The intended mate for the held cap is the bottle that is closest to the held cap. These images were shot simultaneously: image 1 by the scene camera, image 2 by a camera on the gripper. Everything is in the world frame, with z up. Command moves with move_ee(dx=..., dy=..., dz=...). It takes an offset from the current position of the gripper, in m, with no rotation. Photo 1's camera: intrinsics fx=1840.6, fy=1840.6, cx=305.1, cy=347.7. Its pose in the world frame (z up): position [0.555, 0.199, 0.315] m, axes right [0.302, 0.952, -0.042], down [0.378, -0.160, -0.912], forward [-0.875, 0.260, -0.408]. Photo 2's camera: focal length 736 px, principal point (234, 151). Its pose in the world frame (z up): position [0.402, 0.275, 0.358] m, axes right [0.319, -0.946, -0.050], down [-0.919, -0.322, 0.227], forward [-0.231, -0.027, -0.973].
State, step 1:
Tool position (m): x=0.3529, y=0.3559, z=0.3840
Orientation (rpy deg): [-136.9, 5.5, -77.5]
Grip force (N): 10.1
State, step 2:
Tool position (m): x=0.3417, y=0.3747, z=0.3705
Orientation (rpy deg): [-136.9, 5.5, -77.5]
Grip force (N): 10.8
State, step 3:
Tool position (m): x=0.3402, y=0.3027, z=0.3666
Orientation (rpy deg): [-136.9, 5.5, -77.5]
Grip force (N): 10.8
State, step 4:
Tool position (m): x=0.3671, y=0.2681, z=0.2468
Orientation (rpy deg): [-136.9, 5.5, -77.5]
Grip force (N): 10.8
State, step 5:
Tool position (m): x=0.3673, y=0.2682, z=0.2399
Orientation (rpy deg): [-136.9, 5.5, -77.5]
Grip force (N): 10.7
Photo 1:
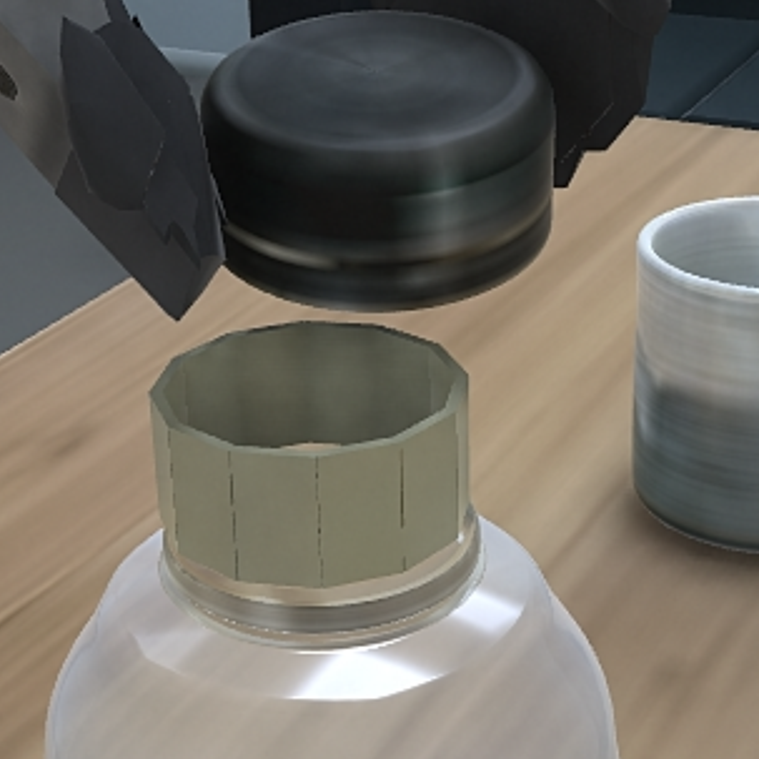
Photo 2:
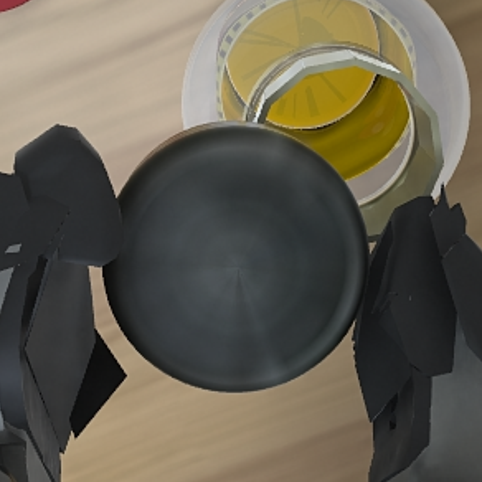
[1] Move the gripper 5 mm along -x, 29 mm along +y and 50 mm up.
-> move_ee(dx=-0.0050, dy=0.0290, dz=0.0500)
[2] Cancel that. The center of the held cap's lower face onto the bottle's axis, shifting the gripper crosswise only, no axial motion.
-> move_ee(dx=0.0184, dy=-0.0150, dz=0.0000)
